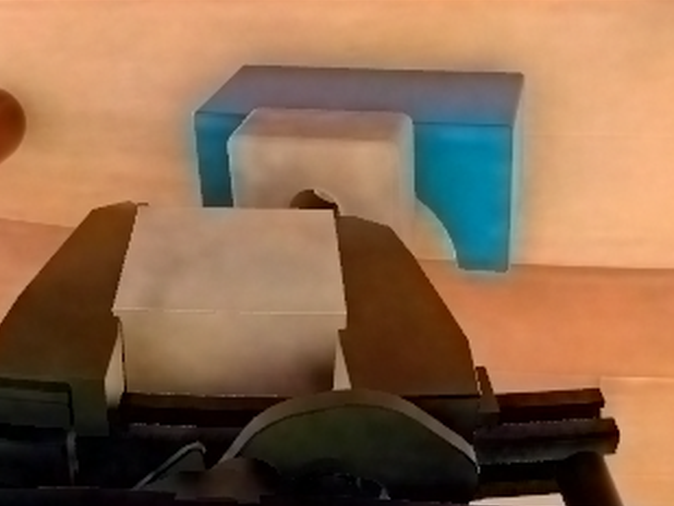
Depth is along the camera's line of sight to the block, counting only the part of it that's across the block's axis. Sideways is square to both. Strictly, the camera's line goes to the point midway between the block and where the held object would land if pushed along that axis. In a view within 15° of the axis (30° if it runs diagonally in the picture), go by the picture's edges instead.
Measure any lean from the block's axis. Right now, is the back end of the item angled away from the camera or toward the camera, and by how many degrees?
Toward the camera, 9 degrees
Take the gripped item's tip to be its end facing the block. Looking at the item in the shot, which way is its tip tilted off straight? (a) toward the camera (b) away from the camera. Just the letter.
b
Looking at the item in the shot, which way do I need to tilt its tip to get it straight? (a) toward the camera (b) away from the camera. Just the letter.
a
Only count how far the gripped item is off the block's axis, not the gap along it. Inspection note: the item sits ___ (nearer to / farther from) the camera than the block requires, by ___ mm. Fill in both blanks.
Farther from, 6.4 mm
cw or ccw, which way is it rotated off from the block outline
cw
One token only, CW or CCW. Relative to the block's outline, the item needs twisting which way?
CCW
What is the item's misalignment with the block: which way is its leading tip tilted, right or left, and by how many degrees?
Left, 16 degrees
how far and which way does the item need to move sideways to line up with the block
4.9 mm right
